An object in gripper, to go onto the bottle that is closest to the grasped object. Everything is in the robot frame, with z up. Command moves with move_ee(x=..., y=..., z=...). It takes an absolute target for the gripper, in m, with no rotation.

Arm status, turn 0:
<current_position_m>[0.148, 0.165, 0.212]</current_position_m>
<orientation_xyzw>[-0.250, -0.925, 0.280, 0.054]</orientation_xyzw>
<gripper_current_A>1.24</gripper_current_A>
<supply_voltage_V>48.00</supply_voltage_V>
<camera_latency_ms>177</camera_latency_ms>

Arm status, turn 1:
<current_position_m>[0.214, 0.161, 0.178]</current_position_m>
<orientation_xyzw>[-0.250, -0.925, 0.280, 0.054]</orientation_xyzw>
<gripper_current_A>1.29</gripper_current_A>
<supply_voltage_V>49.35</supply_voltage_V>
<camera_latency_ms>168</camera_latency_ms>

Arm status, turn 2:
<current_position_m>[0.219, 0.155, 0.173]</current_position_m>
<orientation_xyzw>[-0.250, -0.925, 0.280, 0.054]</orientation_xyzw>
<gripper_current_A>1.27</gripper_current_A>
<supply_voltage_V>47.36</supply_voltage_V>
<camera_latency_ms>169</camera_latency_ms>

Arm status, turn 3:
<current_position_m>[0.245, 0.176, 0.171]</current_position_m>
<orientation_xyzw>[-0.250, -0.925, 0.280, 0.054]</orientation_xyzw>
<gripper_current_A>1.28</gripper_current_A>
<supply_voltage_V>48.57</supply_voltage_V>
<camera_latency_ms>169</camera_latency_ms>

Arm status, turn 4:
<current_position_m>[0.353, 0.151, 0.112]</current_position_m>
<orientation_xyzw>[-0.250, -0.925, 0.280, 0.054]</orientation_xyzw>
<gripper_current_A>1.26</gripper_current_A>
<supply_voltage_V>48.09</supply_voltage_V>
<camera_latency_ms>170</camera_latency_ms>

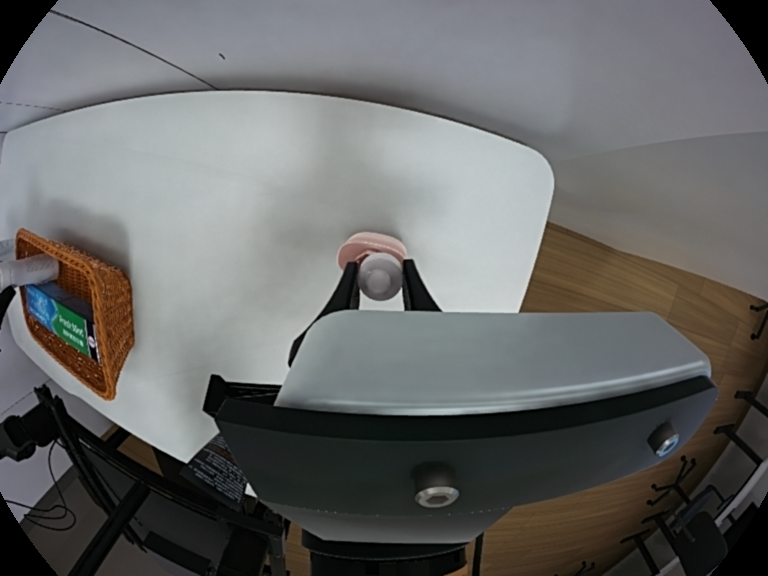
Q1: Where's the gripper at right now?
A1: [0.353, 0.151, 0.112]
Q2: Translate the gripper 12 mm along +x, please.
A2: move_ee(x=0.365, y=0.151, z=0.112)
